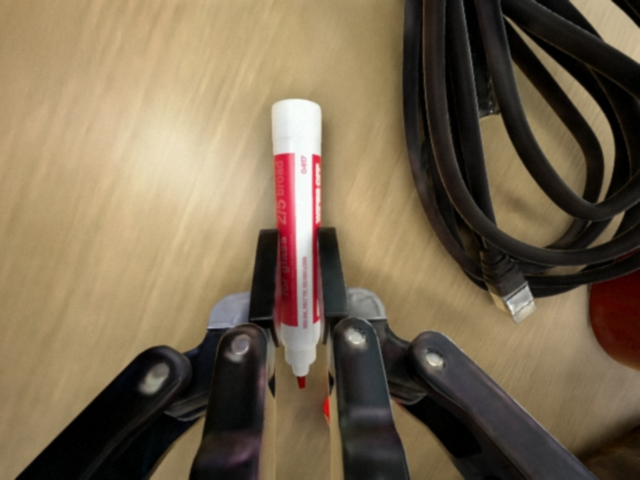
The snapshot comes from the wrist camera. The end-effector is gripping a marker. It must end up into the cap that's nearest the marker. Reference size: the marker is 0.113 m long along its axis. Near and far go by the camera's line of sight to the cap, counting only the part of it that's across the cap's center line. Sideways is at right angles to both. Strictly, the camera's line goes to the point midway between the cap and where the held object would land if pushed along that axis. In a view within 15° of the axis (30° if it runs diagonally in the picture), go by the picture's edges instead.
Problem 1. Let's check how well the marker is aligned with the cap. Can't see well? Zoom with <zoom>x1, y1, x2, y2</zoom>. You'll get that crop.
<zoom>210, 300, 390, 480</zoom>
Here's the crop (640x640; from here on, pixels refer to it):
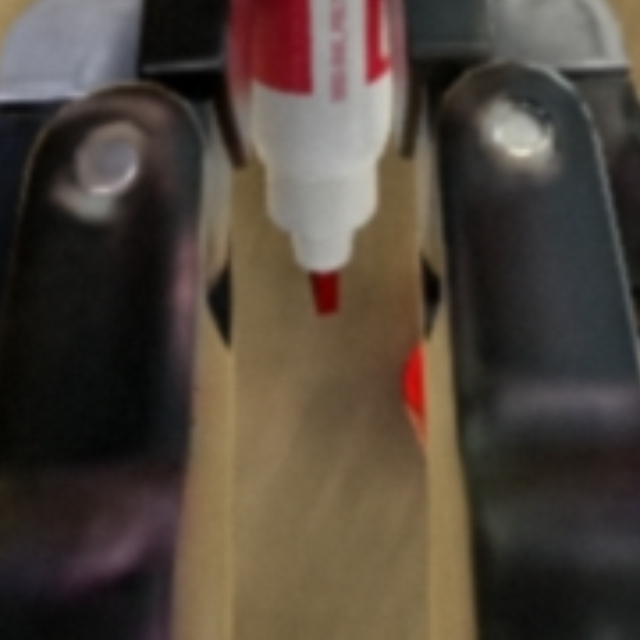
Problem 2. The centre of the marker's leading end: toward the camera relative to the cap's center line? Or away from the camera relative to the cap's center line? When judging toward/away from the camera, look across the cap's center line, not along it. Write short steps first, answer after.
Leading end at (325, 307), cap at (456, 364)
Gap along the axis ≈ 18.9 mm
Pushed straight in, it lands at (390, 427)
Its miss has a component of 11.9 px toward the camera
Scale that way ≈ 5.97 px/mm
Offset = 11.9 / 5.97 = 2.0 mm
Answer: Toward
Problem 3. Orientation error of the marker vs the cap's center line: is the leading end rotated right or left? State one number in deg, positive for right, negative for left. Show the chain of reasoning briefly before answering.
Leading end at (325, 307)
30 mm back along its center line: (321, 72)
If it were straight, that would be at (215, 101)
The difference has a component of 107.7 px right
At about 8.98 px/mm, that's 107.7 / 8.98 = 12.0 mm
Its tail end leans asin(12.0 / 30) = 24° that way, so its leading end points left
Answer: -24
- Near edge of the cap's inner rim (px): (478, 400)
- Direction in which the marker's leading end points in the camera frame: [0.01, 0.99, 0.14]
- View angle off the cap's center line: 49 deg
